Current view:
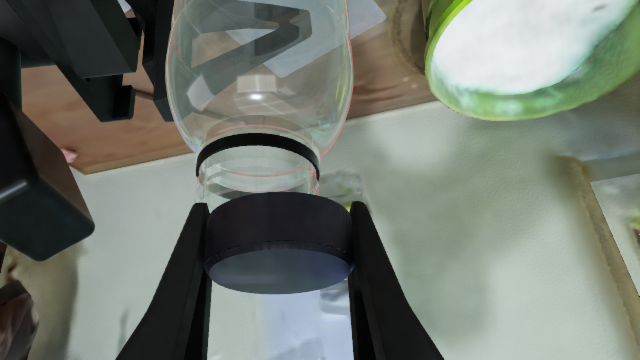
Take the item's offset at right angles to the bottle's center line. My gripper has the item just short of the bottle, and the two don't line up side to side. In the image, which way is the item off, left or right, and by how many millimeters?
Right, 6.6 mm
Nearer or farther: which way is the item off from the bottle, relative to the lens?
Nearer
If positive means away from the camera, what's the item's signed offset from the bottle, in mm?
-14.9 mm
